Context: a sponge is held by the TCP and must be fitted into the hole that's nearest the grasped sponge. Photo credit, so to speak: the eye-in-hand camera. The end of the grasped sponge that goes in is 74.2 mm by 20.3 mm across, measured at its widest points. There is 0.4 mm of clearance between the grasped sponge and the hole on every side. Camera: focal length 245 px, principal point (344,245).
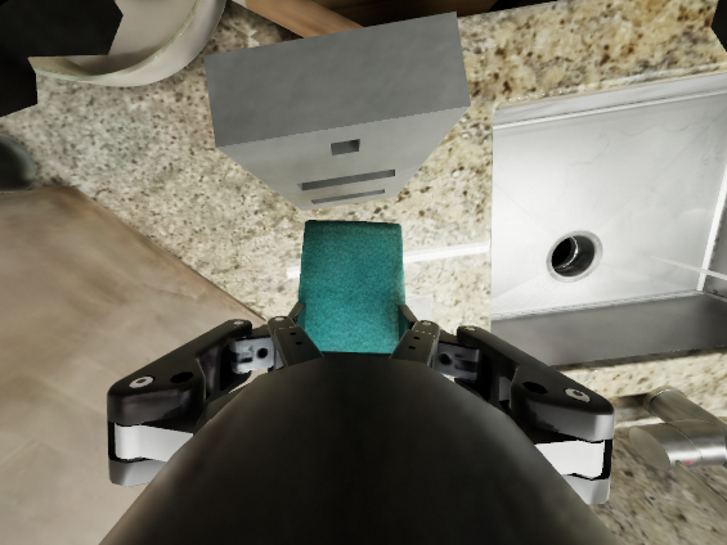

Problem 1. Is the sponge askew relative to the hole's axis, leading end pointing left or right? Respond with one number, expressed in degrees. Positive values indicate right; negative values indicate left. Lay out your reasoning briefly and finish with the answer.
Leading end at (354,224)
50 mm back along its center line: (353,291)
If it were straight, that would be at (364,289)
The difference has a component of 10.4 px left
At about 1.37 px/mm, that's 10.4 / 1.37 = 7.6 mm
Its back end leans asin(7.6 / 50) = 9° that way, so its leading end points right
So: 9
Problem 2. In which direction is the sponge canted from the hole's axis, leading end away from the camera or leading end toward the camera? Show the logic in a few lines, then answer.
If it were straight, the sponge would be seen about 84° from end-on
It's seen about 70° from end-on
Its back end leans 84 - 70 = 14° toward the camera, so its leading end points away from the camera
So: Away
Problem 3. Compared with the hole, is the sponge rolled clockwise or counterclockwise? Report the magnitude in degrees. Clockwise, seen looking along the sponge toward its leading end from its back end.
Clockwise, 3°
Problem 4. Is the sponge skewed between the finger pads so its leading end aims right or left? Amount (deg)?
0°
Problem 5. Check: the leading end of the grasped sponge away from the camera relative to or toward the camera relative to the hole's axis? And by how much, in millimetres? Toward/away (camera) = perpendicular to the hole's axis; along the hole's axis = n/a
Hard to tell from this view: probably between 12.0 mm toward and 3.0 mm away. I'd look again from closer, or from another side.
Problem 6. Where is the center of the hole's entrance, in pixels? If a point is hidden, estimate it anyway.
(347,180)
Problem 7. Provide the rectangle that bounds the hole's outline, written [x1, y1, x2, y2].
[297, 170, 395, 190]
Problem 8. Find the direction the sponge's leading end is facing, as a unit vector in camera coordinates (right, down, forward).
[0.02, -0.96, 0.26]
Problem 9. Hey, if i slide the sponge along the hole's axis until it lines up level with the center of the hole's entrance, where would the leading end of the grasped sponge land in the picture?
(347,180)
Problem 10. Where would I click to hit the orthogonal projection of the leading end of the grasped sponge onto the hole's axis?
(354,224)
